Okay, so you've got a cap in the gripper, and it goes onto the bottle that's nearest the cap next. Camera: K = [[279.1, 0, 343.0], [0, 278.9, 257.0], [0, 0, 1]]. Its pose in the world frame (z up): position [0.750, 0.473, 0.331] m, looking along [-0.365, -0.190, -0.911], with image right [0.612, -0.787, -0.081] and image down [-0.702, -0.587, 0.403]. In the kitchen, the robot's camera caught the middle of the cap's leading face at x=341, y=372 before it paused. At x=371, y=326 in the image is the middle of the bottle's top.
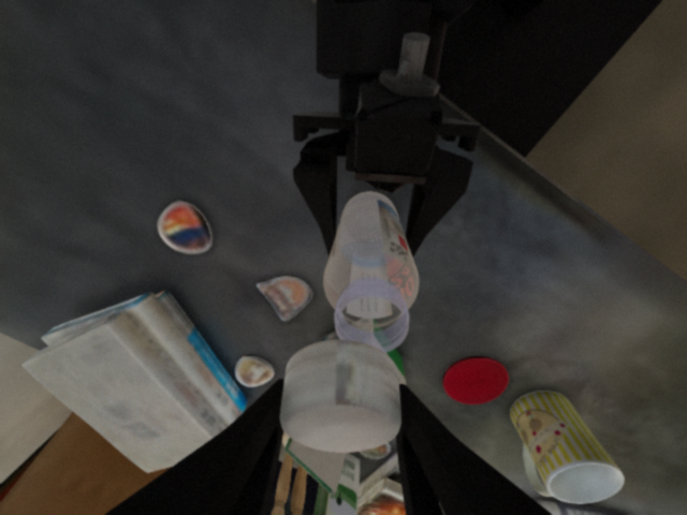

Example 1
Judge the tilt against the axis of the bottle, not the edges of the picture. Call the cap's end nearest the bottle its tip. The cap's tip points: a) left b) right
a

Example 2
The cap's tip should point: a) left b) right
b

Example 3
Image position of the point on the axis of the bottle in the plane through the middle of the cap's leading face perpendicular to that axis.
x=372, y=374

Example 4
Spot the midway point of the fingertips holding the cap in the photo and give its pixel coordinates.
x=341, y=395

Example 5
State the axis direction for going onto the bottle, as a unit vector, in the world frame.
[0.00, 0.00, -1.00]

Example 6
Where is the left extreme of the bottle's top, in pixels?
x=334, y=324

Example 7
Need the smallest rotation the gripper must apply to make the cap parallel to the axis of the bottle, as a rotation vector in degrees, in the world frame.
[-10, 8, 0]

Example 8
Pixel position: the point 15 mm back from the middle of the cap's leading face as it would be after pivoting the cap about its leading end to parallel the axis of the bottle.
x=338, y=407

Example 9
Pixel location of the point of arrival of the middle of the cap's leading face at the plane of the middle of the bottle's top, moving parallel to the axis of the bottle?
x=347, y=325

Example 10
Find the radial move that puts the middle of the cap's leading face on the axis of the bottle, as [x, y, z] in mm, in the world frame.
[7.0, -9.1, 0.0]

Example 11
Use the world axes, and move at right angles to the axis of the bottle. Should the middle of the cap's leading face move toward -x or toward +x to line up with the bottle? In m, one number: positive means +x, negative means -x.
+0.0070

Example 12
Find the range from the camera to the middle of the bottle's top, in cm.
13.6 cm

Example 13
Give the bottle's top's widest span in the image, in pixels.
74

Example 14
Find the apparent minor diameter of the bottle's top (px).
60

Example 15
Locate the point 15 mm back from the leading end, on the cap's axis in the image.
x=340, y=413

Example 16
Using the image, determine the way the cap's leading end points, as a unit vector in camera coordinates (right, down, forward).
[0.02, -0.59, 0.81]

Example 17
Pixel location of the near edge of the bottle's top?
x=373, y=295

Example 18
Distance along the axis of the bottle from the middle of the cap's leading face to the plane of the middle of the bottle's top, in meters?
0.0286 m

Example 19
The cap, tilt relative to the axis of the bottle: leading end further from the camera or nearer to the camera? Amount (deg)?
12 degrees nearer

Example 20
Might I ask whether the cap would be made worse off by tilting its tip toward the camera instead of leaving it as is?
Yes
